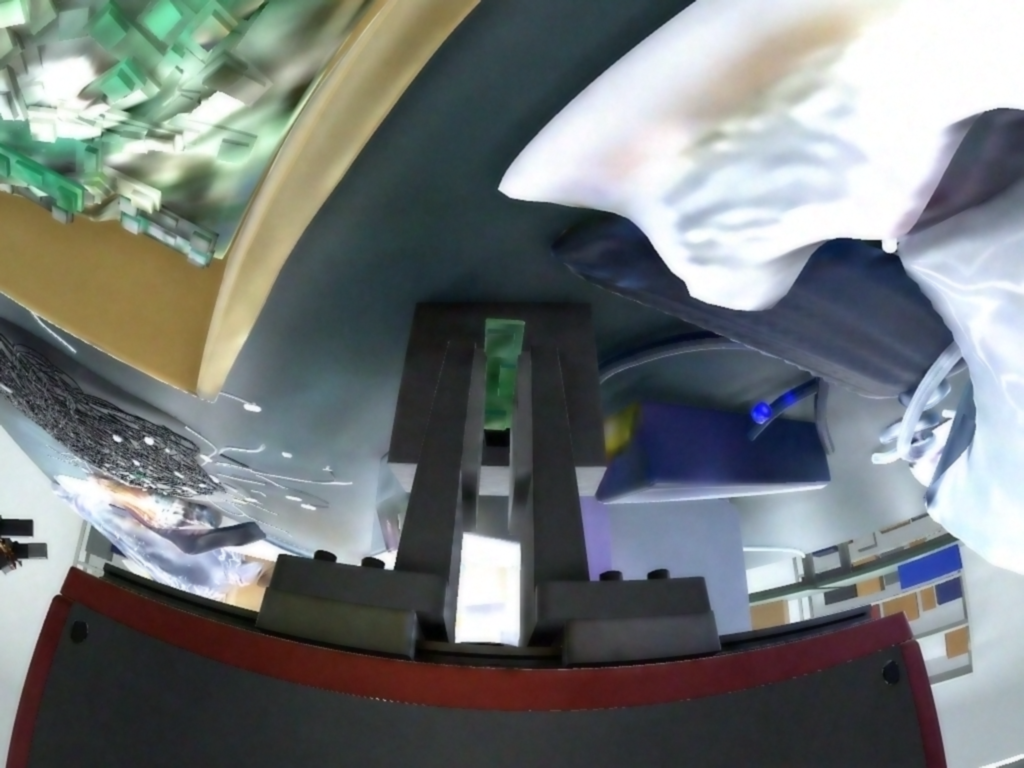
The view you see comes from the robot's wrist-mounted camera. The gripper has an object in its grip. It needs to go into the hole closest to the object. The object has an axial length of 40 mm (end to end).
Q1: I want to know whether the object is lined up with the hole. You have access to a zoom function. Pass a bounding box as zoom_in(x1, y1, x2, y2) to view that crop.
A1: zoom_in(420, 340, 600, 520)
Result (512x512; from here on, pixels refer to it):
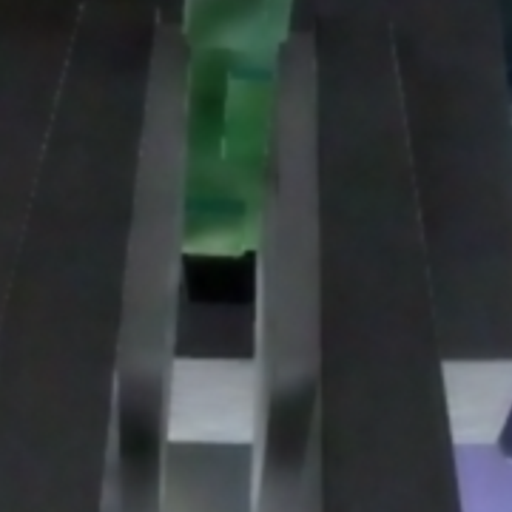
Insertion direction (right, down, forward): [0.02, 0.54, 0.84]
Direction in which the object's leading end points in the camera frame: [-0.07, 0.66, 0.75]
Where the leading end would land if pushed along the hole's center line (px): [224, 308]
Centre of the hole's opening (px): [227, 282]
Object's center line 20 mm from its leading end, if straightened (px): [209, 147]
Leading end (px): [219, 250]
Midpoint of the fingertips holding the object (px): [227, 136]
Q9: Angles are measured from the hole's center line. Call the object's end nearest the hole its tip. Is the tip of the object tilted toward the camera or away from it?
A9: toward
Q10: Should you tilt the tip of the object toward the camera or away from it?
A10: away
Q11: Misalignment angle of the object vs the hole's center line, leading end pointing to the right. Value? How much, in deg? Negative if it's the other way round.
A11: -6
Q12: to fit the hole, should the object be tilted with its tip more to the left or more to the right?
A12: right
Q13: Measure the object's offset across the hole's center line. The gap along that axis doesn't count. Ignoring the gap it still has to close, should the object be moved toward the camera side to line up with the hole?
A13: No
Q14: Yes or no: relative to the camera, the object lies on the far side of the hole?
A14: No
